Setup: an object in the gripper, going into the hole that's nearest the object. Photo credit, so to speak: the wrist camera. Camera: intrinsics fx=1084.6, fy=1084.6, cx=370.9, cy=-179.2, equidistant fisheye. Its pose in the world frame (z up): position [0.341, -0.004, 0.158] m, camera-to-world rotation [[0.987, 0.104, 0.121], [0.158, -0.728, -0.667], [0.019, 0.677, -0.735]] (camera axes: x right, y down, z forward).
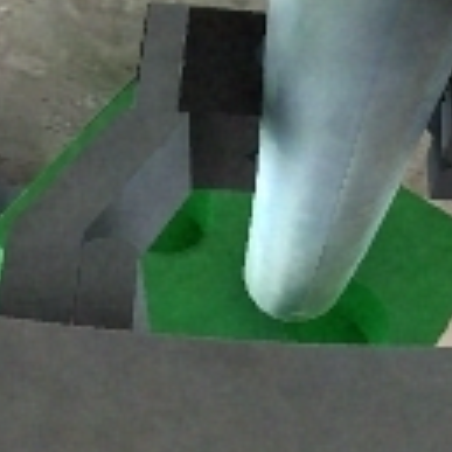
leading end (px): (294, 273)
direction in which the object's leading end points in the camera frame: [-0.12, 0.59, 0.80]
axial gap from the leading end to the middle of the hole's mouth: 6.0 mm
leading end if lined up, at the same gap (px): (341, 313)
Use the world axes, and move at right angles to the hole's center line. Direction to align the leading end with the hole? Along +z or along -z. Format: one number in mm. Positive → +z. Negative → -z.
8.7
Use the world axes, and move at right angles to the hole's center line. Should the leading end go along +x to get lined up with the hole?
yes
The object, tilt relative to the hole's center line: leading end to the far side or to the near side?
far side
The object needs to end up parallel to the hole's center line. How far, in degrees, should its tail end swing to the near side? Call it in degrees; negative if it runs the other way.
-11
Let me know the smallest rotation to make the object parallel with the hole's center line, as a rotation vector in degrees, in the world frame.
[-11, 0, -4]
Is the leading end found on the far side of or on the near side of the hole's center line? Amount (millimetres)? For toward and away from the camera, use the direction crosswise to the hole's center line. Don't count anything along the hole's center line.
4.9 mm to the far side
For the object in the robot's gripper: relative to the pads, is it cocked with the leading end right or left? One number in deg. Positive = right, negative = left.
0
